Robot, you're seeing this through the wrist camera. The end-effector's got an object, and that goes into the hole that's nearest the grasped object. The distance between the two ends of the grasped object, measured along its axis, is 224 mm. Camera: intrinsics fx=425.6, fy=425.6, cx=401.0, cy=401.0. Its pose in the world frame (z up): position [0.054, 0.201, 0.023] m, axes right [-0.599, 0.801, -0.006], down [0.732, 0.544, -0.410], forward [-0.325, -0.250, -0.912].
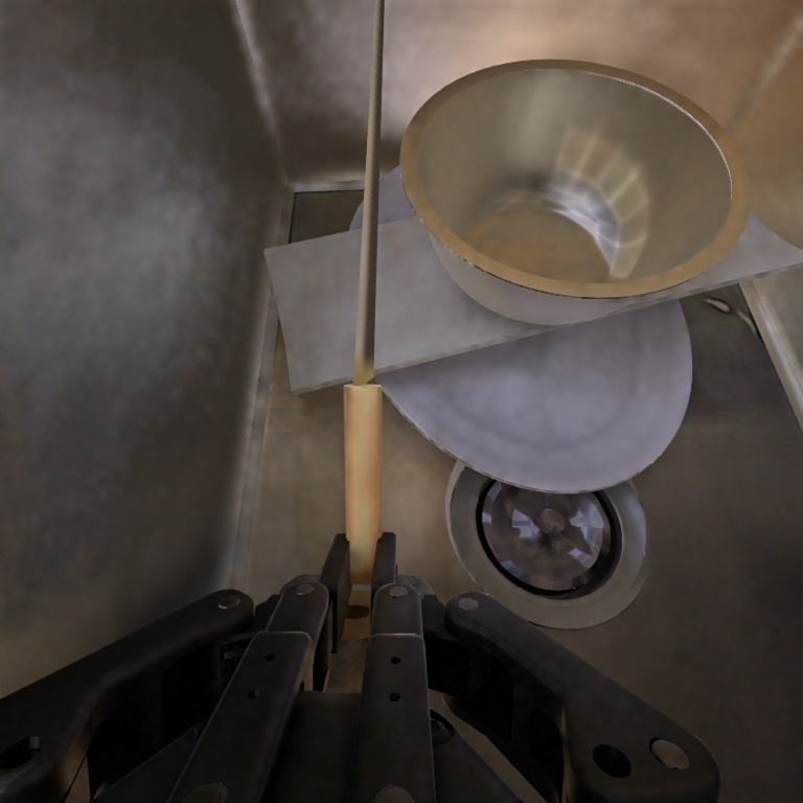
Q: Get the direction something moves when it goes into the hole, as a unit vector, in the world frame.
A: [0.76, 0.56, -0.33]
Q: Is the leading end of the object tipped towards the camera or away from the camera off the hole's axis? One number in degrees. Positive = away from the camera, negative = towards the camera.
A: 14
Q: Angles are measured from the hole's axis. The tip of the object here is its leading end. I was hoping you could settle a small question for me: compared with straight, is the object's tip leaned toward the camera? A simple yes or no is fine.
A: No
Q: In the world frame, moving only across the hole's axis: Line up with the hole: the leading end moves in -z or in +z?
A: +z
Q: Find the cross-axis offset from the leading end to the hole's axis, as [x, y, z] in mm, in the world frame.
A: [3.8, -3.4, 3.1]
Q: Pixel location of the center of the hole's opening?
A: (349, 611)
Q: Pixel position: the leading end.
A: (364, 577)
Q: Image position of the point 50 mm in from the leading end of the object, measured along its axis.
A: (366, 444)
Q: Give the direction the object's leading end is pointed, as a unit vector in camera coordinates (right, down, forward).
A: [-0.03, 0.99, 0.15]
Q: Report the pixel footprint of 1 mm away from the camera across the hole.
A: 1.1
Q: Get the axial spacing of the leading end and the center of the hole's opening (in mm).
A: 10.8 mm
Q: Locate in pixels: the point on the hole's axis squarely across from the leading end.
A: (349, 580)
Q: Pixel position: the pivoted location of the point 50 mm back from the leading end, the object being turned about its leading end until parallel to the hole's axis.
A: (365, 440)
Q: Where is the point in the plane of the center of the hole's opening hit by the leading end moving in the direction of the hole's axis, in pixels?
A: (364, 607)
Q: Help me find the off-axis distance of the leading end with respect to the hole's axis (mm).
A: 6.0 mm
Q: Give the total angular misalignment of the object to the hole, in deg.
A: 14°
